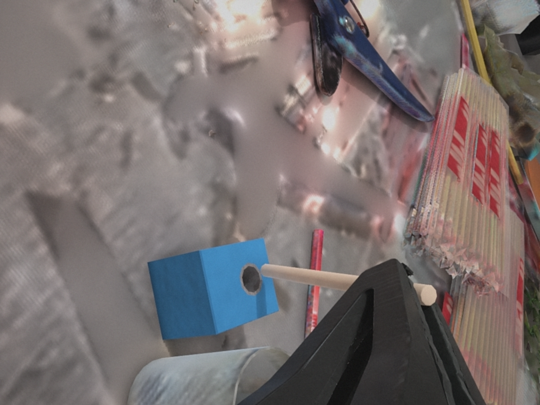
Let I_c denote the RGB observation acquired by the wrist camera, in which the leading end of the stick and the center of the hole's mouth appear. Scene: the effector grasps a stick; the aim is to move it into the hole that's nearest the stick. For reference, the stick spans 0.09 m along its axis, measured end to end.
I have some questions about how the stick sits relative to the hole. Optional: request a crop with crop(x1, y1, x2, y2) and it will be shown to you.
crop(210, 210, 350, 350)
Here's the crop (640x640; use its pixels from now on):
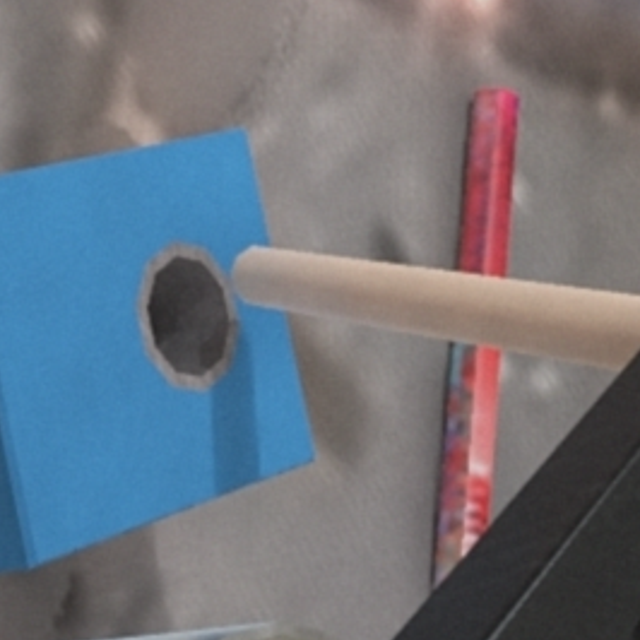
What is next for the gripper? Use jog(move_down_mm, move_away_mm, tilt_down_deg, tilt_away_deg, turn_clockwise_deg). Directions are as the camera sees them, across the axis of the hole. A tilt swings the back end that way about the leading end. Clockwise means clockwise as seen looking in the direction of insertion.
jog(2.3, -2.8, -8, 28, 0)
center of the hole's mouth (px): [189, 316]
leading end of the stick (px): [255, 275]
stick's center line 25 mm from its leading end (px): [396, 297]
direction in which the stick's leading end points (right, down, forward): [-0.42, 0.05, 0.91]
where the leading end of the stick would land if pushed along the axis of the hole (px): [205, 284]
